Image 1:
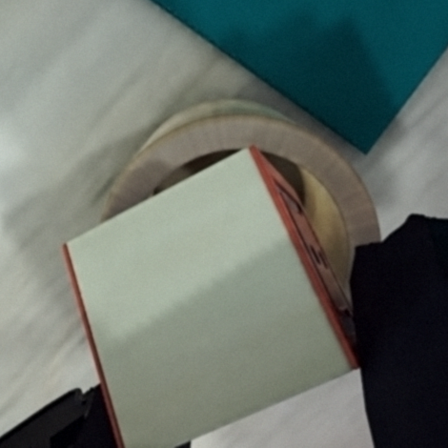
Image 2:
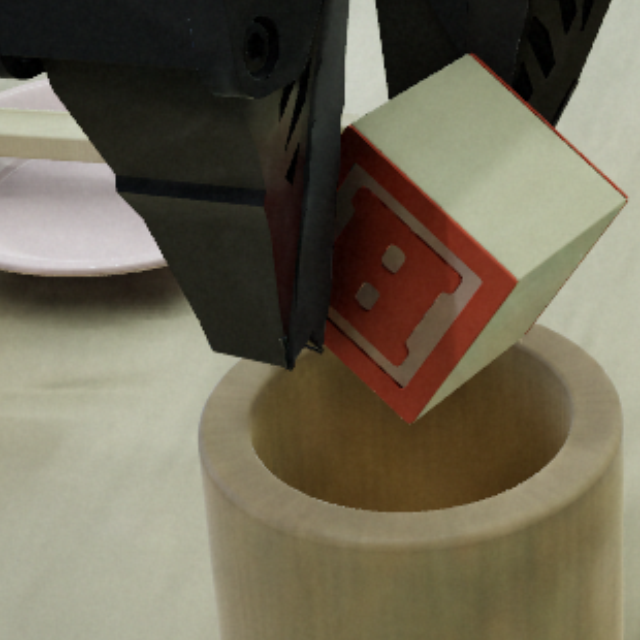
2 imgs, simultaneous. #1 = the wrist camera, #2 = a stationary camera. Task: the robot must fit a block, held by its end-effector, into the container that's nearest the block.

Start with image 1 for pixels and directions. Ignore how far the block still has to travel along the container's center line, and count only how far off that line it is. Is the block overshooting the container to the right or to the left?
right

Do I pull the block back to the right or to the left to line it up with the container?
left

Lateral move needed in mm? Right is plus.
-1 mm

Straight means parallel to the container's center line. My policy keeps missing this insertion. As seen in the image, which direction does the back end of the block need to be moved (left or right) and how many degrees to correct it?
Right, 15 degrees

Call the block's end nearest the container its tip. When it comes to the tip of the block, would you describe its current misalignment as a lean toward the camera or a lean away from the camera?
Away

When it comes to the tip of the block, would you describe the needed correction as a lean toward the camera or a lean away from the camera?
Toward

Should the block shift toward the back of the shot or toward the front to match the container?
Toward the front

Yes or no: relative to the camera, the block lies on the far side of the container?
Yes
